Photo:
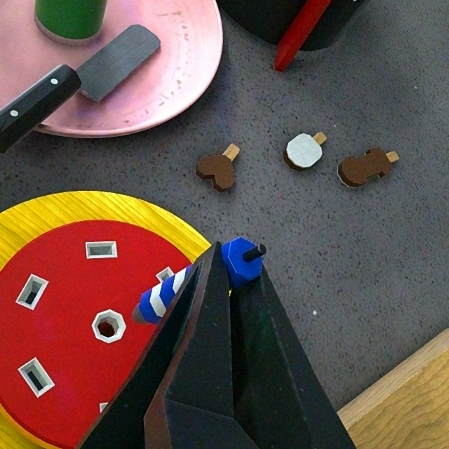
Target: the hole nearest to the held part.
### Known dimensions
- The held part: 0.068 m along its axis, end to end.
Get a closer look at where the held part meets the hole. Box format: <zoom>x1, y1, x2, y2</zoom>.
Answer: <zoom>60, 290, 190, 420</zoom>
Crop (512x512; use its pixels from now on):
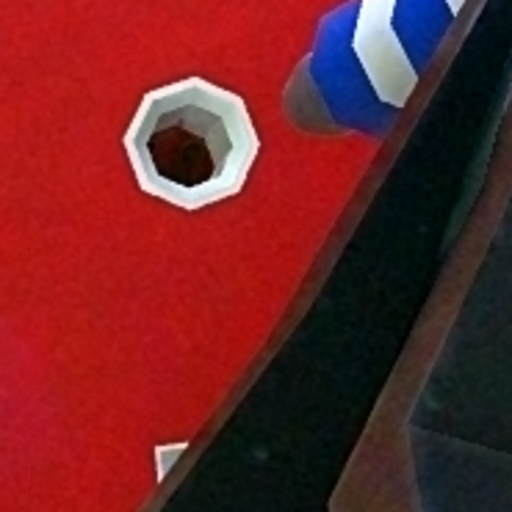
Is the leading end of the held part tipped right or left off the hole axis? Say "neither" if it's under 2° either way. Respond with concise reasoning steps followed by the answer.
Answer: Leading end at [309, 104]
20 mm back along its center line: [425, 41]
If it were straight, that would be at [364, 45]
The difference has a component of 63.2 px right
At about 11.78 px/mm, that's 63.2 / 11.78 = 5.4 mm
Its rear end leans asin(5.4 / 20) = 16° that way, so its leading end points left
Final answer: left
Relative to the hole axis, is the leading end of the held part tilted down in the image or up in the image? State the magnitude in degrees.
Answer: down, 3°
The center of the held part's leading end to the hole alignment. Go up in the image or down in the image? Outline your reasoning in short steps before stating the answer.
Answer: Leading end at [309, 104], hole at [192, 142]
Gap along the axis ≈ 50.9 mm
Pushed straight in, it lands at [204, 216]
Its miss has a component of 72.2 px down in the image
Scale that way ≈ 8.92 px/mm
Offset = 72.2 / 8.92 = 8.1 mm
Final answer: up
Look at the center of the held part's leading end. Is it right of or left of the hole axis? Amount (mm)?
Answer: right, 2.0 mm
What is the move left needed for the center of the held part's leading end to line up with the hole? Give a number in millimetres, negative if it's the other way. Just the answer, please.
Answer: 2.0
